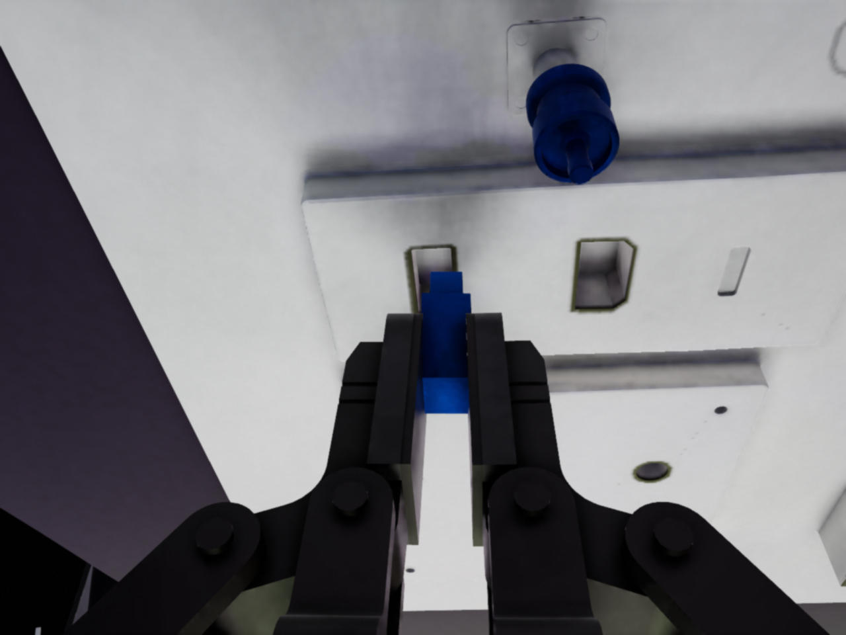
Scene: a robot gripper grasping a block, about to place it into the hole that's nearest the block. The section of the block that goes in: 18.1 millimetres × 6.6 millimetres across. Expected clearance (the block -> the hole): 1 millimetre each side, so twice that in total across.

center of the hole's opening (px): (434, 283)
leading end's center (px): (448, 305)
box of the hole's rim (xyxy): [410, 247, 455, 316]
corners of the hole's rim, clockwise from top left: (410, 250), (450, 247), (455, 314), (418, 316)
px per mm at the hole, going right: 4.5
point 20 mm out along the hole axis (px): (434, 351)
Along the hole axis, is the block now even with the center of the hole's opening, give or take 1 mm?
no
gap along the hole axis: 9.7 mm
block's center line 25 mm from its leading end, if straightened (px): (449, 400)
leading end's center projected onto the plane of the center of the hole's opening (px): (447, 273)
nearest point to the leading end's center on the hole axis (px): (434, 315)
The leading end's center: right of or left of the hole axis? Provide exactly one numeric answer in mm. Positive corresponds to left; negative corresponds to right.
-3.0
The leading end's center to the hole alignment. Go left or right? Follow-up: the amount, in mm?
left, 3.0 mm
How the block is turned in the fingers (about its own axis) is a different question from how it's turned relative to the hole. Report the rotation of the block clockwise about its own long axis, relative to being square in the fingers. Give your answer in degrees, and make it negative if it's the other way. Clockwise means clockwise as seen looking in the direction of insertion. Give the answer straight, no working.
-1
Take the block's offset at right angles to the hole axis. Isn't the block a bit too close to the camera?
Yes
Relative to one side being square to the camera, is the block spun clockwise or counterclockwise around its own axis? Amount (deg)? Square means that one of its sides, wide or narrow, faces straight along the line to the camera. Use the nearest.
counterclockwise, 2°
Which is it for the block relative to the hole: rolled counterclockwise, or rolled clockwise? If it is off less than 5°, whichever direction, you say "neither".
neither
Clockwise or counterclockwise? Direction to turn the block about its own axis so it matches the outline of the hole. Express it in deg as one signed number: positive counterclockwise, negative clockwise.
1
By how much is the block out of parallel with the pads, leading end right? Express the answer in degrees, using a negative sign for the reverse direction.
-1
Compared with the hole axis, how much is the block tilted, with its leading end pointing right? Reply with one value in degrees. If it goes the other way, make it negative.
1
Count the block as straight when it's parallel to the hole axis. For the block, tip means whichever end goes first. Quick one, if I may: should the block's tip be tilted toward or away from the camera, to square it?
Toward
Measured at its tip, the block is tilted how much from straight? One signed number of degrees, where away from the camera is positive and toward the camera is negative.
+6°
